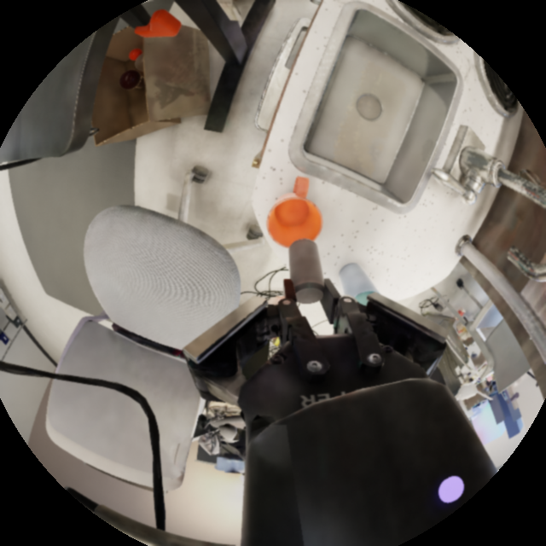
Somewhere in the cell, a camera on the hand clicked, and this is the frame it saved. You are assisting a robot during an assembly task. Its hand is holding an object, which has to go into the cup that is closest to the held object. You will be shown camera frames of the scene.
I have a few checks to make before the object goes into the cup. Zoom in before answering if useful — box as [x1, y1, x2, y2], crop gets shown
[220, 170, 370, 320]
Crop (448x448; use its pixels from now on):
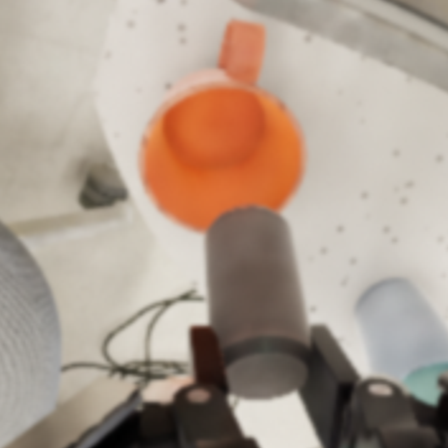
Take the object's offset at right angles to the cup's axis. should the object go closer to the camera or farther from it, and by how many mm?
closer to the camera, 13 mm
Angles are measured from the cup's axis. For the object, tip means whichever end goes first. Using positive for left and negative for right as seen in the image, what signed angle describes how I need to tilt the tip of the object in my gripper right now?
5°
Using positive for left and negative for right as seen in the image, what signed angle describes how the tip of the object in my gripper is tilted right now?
-5°
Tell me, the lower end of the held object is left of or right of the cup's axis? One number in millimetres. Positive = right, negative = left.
2
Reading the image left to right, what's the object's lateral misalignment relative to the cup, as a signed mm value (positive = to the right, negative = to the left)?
+2 mm
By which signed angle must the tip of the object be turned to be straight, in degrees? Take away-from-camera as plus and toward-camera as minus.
+13°
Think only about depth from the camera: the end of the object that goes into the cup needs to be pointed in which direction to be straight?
Away from the camera
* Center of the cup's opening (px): [223, 163]
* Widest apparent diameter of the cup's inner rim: 156 px
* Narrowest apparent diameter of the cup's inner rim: 141 px
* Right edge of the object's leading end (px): [286, 225]
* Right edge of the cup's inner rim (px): [300, 145]
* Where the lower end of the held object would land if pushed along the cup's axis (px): [238, 194]
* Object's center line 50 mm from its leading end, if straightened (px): [271, 334]
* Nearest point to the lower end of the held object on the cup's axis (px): [231, 197]
